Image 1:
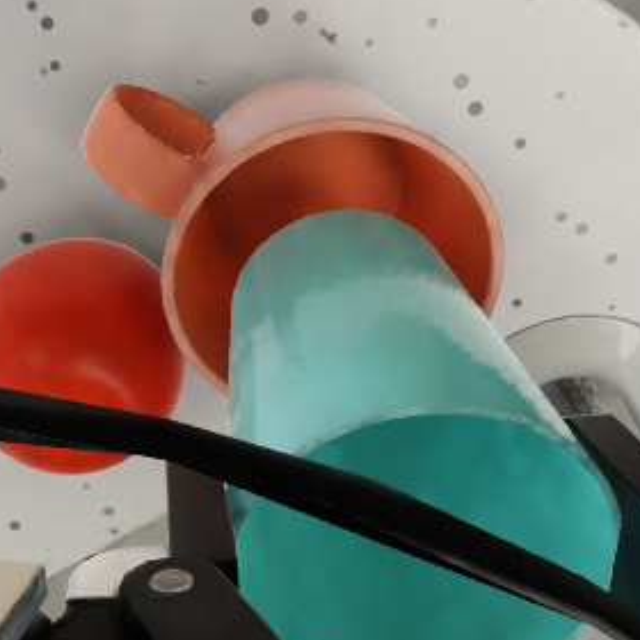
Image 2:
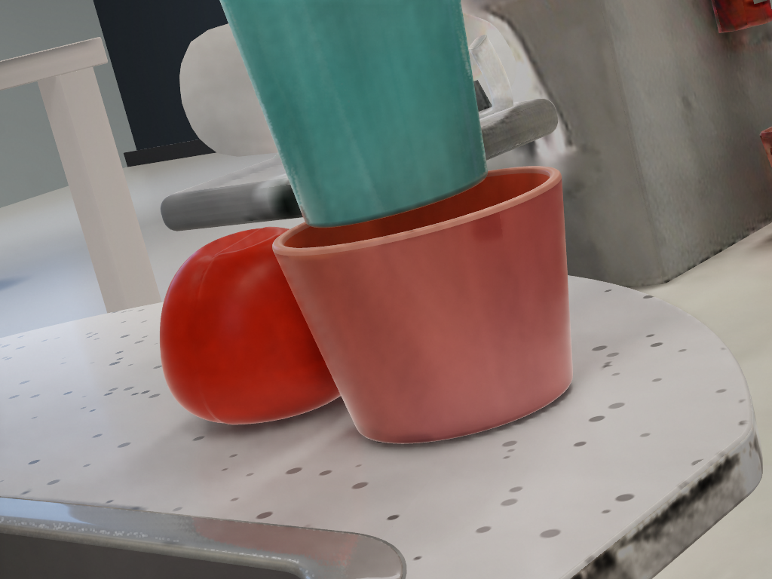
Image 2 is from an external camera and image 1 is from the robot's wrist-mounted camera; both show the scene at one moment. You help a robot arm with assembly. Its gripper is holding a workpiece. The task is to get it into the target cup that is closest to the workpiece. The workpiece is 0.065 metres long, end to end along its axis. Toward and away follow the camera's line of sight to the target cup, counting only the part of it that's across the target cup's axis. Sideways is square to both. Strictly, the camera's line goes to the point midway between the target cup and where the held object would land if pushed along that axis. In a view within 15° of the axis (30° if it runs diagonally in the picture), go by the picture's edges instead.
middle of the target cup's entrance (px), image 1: (332, 281)
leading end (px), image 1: (339, 304)
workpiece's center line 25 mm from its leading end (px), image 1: (363, 386)
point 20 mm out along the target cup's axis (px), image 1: (351, 342)
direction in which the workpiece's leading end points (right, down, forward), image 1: [0.01, -0.52, 0.86]
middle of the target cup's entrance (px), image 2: (414, 205)
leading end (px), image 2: (397, 201)
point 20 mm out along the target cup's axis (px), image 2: (389, 106)
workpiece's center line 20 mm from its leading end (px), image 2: (370, 101)
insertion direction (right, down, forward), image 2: [0.25, 0.95, 0.20]
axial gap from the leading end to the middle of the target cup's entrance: 2.0 mm
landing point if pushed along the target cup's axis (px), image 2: (400, 211)
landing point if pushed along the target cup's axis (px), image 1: (337, 299)

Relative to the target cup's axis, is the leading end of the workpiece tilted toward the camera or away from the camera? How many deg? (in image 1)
1° toward

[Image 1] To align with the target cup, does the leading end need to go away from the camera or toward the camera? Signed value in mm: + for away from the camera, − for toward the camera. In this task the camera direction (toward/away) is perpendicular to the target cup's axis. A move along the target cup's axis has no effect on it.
-3.6

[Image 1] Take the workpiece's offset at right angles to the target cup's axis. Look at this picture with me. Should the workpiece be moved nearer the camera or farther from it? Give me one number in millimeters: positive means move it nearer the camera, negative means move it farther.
+3.6 mm

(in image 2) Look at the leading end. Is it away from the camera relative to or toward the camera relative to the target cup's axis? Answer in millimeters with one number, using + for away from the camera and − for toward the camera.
-1.9

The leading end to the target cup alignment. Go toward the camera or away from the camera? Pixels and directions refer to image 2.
away
